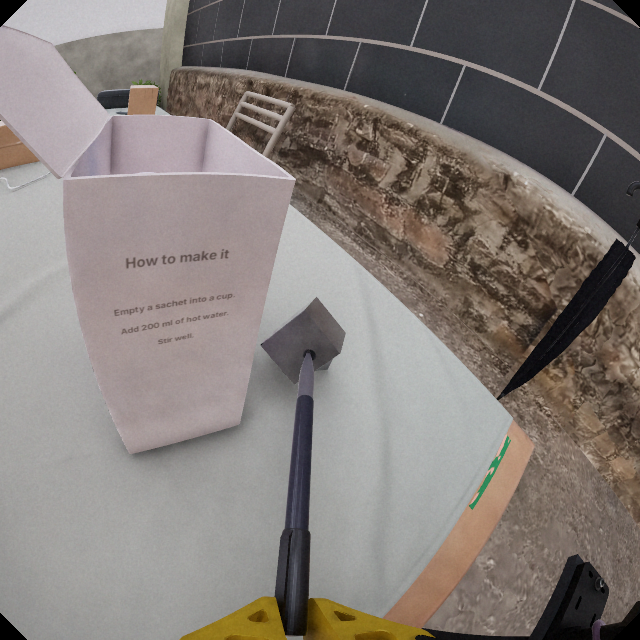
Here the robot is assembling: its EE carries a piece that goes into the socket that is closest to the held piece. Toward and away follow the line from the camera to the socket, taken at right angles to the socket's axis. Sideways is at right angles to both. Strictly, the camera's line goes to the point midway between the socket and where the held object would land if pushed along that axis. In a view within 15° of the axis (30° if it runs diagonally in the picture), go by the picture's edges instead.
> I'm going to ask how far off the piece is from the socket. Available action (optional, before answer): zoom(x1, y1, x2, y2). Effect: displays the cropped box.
zoom(250, 310, 350, 410)
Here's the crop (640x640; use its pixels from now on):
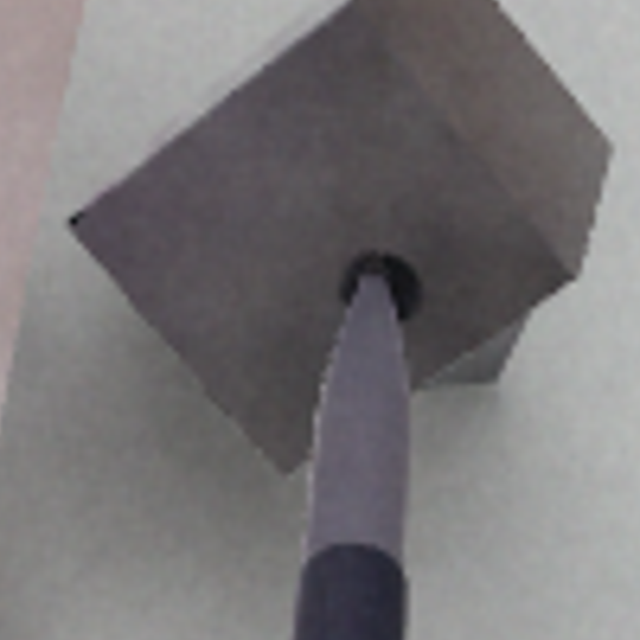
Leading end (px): (376, 255)
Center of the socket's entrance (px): (379, 291)
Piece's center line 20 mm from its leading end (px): (365, 397)
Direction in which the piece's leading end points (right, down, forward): [0.02, -0.53, 0.85]
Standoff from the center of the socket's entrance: 3.0 mm
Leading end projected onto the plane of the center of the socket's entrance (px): (382, 244)

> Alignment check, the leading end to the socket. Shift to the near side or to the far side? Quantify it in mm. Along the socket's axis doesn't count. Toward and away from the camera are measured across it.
4.6 mm to the far side

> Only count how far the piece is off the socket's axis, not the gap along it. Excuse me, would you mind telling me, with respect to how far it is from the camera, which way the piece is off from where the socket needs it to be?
Too near the camera

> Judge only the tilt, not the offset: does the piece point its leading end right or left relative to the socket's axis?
Left

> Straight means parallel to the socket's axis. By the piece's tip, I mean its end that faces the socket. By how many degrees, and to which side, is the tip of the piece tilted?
14° to the left

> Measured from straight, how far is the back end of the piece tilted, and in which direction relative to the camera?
11°, away from the camera

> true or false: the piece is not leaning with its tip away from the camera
true
